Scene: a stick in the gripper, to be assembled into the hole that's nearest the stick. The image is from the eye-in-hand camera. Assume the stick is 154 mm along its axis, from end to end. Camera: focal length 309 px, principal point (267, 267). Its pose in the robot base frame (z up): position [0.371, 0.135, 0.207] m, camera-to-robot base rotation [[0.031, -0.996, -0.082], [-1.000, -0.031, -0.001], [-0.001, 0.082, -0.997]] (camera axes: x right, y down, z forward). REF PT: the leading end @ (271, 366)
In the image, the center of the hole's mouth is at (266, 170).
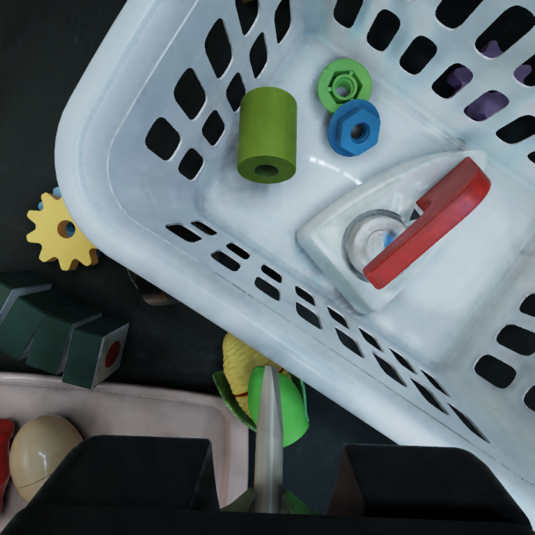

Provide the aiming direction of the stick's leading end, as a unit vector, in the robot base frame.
[0.89, -0.01, -0.45]

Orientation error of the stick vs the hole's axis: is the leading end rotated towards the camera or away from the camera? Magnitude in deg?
12° away

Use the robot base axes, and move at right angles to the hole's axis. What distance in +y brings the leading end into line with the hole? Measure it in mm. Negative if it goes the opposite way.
+6

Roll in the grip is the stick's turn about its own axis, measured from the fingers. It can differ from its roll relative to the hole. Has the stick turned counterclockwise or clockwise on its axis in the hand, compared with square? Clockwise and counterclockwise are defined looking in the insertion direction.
counterclockwise

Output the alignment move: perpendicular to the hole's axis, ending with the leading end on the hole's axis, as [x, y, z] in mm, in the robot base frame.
[0.0, 5.6, -0.1]

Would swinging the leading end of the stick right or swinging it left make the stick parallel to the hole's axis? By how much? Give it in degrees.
0°

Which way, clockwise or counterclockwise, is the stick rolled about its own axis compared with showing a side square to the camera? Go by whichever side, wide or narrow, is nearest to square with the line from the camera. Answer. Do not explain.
counterclockwise

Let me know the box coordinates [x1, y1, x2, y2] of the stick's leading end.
[264, 364, 277, 367]

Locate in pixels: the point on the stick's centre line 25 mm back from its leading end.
(269, 422)

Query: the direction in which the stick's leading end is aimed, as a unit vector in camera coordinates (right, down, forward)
[0.03, -0.92, 0.38]

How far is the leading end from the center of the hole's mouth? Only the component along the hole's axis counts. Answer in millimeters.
104 mm

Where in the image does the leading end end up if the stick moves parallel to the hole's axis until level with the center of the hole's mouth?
(276, 171)
